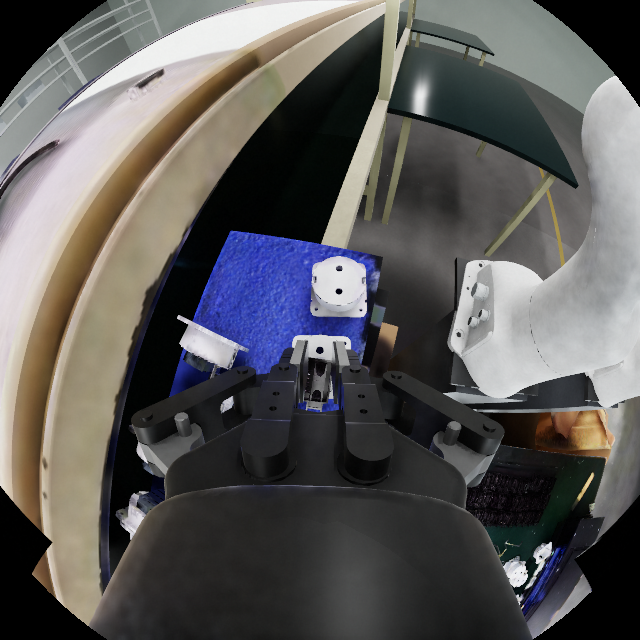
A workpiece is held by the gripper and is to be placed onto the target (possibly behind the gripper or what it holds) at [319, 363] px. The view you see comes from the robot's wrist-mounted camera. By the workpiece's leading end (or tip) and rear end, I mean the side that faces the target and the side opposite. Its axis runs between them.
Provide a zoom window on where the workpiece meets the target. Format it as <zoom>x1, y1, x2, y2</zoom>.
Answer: <zoom>240, 320, 410, 490</zoom>
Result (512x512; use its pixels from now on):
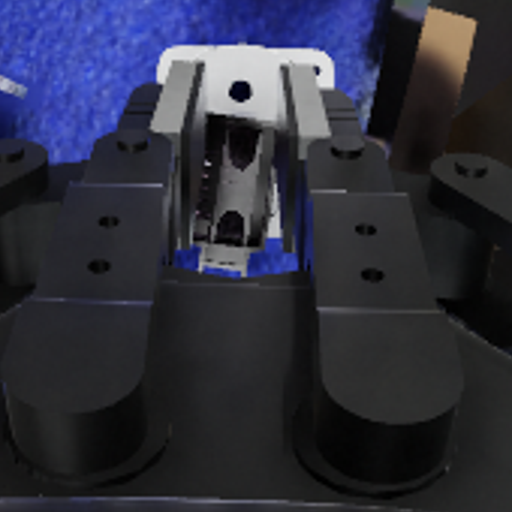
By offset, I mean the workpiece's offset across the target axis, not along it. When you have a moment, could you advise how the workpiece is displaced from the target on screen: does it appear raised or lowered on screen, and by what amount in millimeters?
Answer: Lowered, 12.6 mm
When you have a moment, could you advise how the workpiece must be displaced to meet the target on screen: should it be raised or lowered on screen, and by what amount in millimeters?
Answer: Raised, 12.6 mm
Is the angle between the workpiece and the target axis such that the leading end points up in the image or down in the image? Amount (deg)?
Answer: 18.9° up
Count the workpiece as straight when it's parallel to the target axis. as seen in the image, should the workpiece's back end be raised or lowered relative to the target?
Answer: it should be raised.
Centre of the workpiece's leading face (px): (232, 185)
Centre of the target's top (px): (238, 132)
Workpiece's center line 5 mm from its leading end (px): (231, 191)
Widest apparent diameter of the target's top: 182 px
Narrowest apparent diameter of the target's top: 177 px
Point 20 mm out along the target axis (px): (232, 119)
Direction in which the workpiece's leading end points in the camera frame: [0.01, -0.03, 1.00]
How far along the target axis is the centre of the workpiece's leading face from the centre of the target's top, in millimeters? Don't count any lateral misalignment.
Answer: Can't tell exactly from nearly end-on: probably 0 to 18 mm. A look from the side would settle it.
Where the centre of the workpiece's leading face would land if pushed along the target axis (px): (233, 187)
